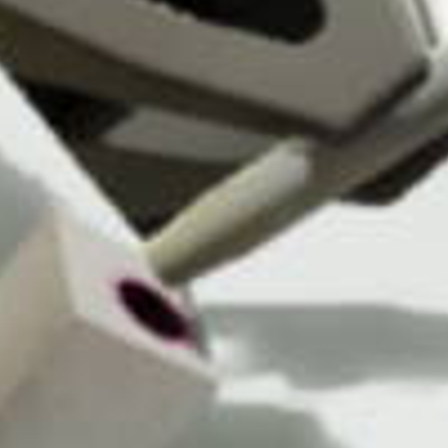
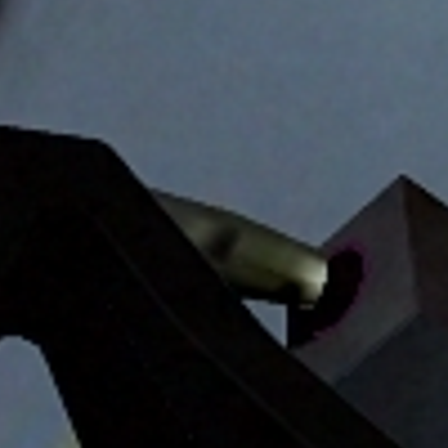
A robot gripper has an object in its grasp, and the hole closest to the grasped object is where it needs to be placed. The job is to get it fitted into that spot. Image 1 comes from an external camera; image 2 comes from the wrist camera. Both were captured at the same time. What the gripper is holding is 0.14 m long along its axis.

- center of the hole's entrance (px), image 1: (151, 310)
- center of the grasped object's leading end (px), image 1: (157, 268)
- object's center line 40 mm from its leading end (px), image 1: (436, 90)
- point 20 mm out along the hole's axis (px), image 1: (252, 191)
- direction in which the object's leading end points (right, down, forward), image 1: [-0.84, 0.54, -0.08]
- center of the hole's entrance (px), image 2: (333, 289)
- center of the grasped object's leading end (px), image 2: (317, 279)
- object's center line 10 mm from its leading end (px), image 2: (234, 255)
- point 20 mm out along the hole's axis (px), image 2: (200, 199)
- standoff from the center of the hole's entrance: 4.1 mm
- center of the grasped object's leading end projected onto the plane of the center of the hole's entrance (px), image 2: (344, 297)
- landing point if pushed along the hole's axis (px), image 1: (137, 291)
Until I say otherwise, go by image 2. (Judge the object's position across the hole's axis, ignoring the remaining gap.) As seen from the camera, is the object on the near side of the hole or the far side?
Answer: near
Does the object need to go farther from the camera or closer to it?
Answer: Farther from the camera, by 3.1 mm.
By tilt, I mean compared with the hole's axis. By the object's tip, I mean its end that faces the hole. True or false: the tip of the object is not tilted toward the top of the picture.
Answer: False
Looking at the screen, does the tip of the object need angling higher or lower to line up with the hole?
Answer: Lower
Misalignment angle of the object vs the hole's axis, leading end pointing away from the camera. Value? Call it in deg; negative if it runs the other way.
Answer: -11
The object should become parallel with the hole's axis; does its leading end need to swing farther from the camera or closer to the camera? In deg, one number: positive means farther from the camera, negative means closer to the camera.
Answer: +11
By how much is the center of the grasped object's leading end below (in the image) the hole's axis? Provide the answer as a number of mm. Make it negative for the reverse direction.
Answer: +0.1
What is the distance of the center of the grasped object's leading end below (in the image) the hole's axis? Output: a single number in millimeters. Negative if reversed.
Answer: +0.1
